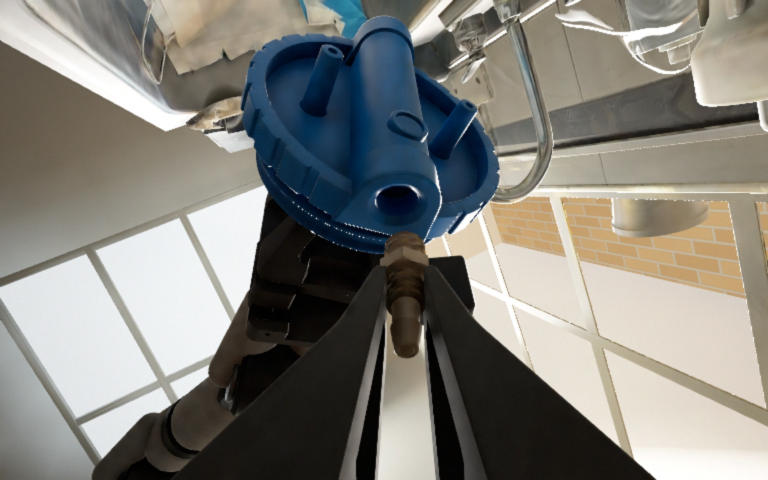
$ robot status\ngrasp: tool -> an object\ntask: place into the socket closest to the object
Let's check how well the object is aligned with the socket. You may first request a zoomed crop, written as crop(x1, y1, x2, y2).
crop(320, 110, 570, 360)
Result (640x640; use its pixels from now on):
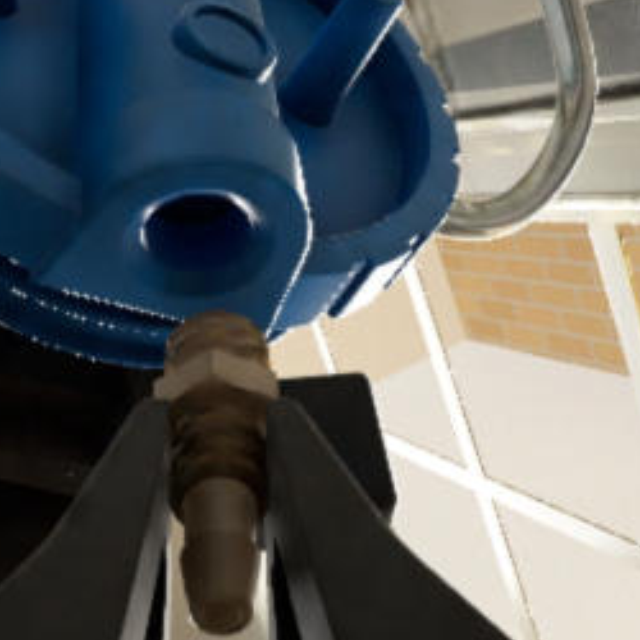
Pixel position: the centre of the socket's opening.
(197, 246)
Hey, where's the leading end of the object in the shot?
(217, 351)
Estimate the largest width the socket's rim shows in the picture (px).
140 px
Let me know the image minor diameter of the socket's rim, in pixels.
97 px
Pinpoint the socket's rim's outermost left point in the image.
(128, 253)
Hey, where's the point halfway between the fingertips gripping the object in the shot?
(217, 439)
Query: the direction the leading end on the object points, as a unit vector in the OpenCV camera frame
[0.03, -0.54, 0.84]
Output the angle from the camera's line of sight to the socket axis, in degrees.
46 deg
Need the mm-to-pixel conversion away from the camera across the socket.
5.7
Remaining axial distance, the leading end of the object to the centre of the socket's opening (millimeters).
6 mm
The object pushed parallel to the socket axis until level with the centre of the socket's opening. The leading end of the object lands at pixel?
(213, 314)
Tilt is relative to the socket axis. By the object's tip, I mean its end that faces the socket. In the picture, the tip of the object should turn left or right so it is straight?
left
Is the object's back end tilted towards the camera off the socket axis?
yes
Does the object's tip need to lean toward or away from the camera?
It needs to lean toward the camera.
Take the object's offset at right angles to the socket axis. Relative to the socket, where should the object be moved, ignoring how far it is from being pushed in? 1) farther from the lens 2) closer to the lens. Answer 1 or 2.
2
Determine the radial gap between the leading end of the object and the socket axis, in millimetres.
13 mm
